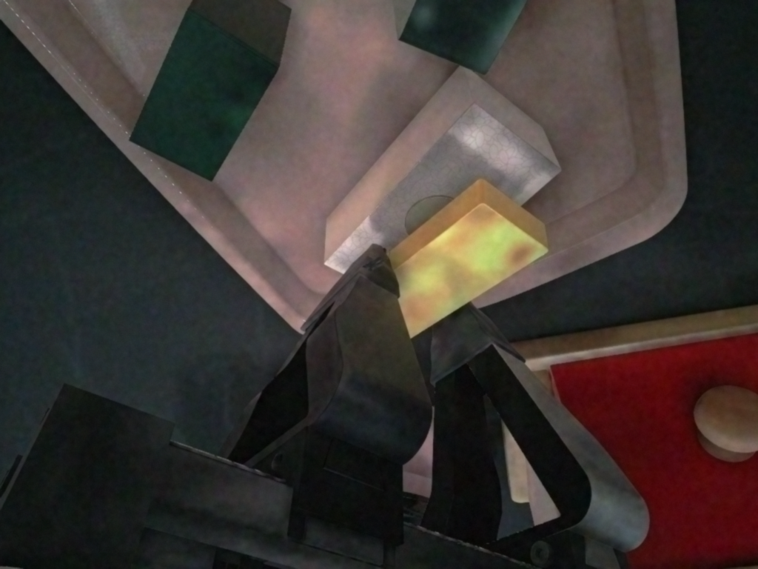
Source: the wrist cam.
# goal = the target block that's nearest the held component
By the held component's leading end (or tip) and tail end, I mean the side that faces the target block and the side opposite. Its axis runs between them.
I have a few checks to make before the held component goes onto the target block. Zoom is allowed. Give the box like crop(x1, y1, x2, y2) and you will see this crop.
crop(210, 130, 580, 500)
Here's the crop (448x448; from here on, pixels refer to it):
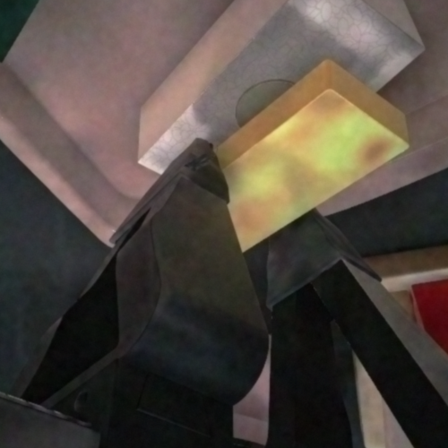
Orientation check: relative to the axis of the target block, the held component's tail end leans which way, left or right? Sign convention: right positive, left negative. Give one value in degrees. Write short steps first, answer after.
Leading end at (252, 172)
10 mm back along its center line: (251, 204)
If it were straight, that would be at (256, 201)
The difference has a component of 5.4 px left
At about 4.22 px/mm, that's 5.4 / 4.22 = 1.3 mm
Its tail end leans asin(1.3 / 10) = 7° that way, so its leading end points right
Answer: -7
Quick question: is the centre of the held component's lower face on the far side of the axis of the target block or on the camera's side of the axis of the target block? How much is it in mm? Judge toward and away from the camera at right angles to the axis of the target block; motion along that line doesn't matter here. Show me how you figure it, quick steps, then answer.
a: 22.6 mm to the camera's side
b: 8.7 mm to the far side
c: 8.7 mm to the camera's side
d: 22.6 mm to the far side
Leading end at (252, 172), target block at (273, 113)
Gap along the axis ≈ 10.9 mm
Pushed straight on, it lands at (249, 143)
Its miss has a component of 26.1 px away from the camera
Scale that way ≈ 2.99 px/mm
Offset = 26.1 / 2.99 = 8.7 mm
Answer: b
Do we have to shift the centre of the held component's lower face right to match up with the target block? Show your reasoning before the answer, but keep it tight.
Leading end at (252, 172), target block at (273, 113)
Gap along the axis ≈ 10.9 mm
Pushed straight on, it lands at (249, 143)
Its miss has a component of 27.6 px left
Scale that way ≈ 3.96 px/mm
Offset = 27.6 / 3.96 = 7.0 mm
Answer: Yes
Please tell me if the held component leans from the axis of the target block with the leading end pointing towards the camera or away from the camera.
Towards
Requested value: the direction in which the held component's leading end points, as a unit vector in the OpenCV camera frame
[0.09, -0.76, 0.64]
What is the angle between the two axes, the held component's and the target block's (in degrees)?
8
